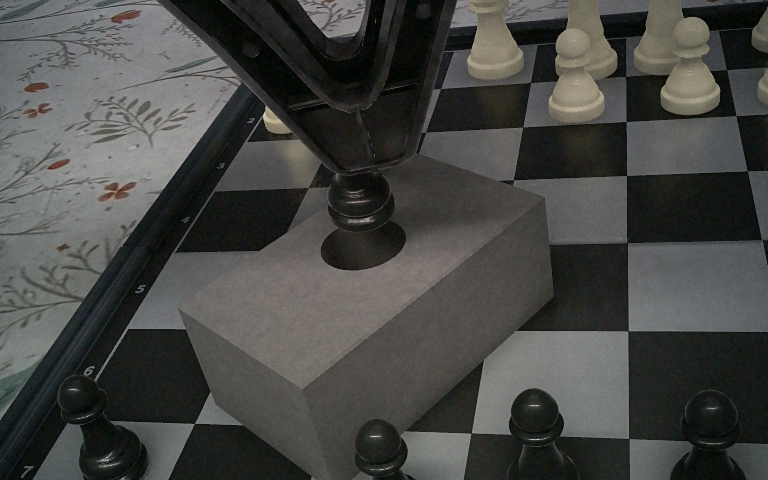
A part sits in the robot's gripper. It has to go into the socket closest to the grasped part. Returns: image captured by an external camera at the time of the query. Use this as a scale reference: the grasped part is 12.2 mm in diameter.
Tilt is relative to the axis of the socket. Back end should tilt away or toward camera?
away

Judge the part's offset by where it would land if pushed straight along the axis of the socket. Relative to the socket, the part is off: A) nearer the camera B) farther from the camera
A

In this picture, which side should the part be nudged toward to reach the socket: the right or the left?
It should be nudged toward the left.

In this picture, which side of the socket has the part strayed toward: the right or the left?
It has strayed toward the right.
